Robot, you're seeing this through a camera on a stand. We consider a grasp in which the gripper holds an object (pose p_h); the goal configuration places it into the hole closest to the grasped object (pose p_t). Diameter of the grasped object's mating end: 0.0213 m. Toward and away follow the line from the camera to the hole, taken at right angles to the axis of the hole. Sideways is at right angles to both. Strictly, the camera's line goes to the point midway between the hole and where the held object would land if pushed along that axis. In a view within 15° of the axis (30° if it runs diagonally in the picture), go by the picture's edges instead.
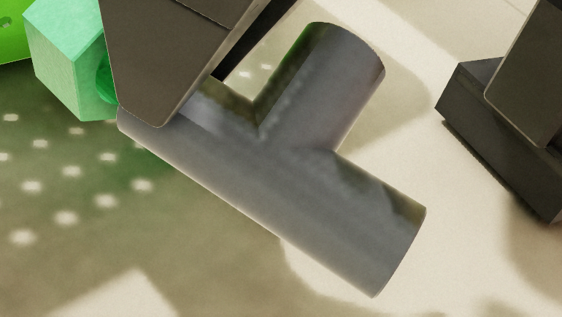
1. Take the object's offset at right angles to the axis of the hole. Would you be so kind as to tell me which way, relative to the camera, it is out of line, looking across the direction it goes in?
Away from the camera
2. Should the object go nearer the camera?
Yes
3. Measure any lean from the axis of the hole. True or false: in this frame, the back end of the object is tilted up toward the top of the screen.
True
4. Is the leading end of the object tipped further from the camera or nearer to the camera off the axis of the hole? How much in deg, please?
11 degrees nearer
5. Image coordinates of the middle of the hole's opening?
(138, 63)
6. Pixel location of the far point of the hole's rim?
(159, 82)
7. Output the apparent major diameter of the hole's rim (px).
100
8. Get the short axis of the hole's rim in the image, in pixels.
62
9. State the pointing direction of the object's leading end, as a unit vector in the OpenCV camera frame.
[-0.83, -0.51, 0.23]
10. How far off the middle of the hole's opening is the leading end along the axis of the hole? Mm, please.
4.7 mm
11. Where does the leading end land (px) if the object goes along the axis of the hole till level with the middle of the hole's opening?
(134, 80)
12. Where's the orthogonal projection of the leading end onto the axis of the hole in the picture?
(151, 74)
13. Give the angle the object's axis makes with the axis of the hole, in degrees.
14
